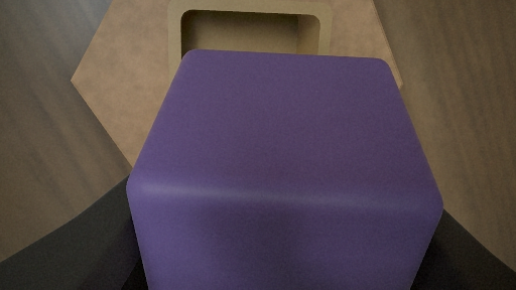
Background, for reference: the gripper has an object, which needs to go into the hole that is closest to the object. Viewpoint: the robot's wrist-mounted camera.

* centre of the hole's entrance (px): (250, 83)
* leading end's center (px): (280, 132)
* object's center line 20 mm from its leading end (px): (278, 192)
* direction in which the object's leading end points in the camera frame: [0.06, -0.61, 0.79]
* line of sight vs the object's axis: 36 degrees
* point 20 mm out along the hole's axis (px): (262, 97)
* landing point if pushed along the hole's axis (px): (249, 92)

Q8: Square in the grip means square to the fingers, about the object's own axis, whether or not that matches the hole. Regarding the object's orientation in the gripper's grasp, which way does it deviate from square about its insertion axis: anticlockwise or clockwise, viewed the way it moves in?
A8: Anticlockwise

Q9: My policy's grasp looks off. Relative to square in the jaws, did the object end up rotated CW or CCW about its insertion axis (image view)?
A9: CCW

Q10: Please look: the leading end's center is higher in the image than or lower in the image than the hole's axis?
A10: lower

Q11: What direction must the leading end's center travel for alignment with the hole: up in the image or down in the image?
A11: up

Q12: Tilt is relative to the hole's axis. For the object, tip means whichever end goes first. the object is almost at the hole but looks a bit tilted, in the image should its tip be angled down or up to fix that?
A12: its tip should be angled down.

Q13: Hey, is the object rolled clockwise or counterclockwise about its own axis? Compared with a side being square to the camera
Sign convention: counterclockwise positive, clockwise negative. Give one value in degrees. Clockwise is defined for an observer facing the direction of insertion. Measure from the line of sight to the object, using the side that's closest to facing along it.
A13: -2

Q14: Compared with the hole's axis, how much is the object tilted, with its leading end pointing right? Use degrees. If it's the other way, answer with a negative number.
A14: 14

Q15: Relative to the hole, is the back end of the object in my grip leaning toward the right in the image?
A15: No

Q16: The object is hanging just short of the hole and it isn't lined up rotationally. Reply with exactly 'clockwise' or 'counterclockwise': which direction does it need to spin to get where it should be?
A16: clockwise

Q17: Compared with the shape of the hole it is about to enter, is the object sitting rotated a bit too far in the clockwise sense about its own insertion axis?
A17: No
